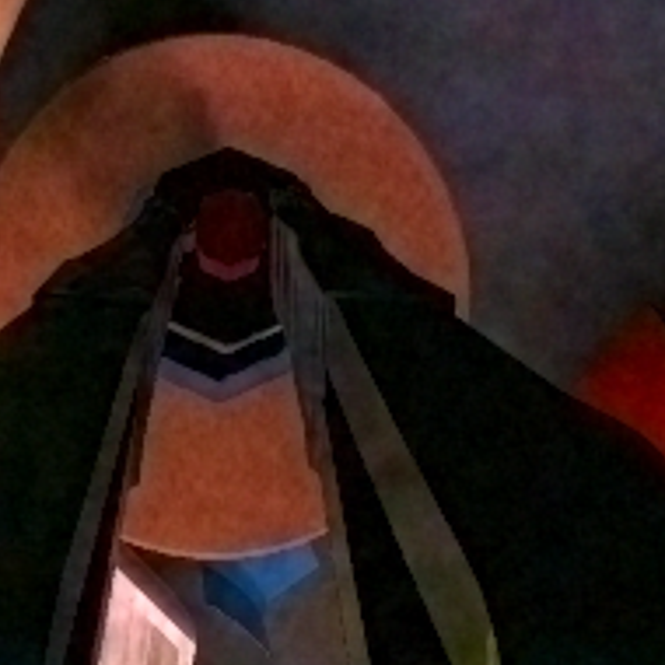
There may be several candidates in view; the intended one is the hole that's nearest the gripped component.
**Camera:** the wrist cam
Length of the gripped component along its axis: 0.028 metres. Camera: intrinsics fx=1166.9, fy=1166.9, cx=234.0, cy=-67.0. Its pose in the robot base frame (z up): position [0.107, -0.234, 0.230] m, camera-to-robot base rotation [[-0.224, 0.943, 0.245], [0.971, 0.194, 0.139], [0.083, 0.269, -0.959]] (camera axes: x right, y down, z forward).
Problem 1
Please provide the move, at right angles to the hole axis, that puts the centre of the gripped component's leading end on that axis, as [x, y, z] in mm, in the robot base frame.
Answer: [1.4, -0.3, 0.9]
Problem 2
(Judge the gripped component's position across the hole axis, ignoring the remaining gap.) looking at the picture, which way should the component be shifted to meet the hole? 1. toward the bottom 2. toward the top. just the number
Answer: 1
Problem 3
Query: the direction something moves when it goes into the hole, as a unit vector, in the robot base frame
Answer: [0.57, 0.16, -0.81]
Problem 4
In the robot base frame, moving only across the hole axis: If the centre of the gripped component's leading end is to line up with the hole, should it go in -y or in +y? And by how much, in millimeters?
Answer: -y, 0.3 mm
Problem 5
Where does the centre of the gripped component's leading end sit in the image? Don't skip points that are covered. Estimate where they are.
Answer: (226, 257)
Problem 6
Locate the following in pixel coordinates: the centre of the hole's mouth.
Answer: (219, 275)
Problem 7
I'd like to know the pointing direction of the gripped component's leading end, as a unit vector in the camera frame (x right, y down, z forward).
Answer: [-0.03, 0.39, 0.92]
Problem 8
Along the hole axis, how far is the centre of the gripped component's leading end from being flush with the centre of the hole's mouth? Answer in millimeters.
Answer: Can't tell exactly from nearly end-on: probably 6 to 25 mm. A side view would settle it.
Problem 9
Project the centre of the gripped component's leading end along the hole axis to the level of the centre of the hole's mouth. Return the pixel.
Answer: (223, 264)
